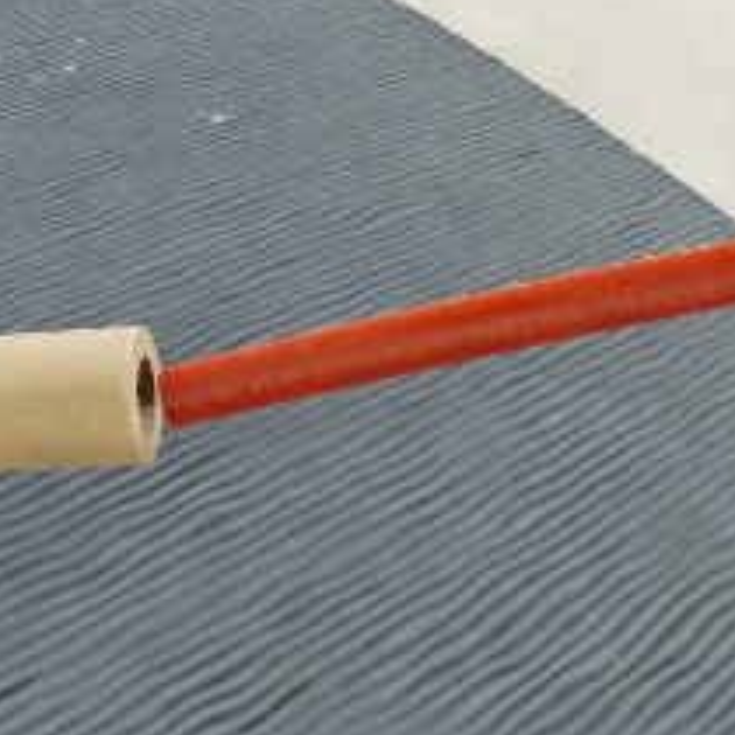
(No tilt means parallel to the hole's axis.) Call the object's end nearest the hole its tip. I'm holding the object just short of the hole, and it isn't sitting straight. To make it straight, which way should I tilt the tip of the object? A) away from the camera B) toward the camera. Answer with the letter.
B
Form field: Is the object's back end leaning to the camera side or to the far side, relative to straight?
The back end leans 3° to the camera side.
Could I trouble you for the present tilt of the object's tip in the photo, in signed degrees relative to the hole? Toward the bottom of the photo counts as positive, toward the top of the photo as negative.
+11°
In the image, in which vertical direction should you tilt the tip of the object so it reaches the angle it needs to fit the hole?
Up
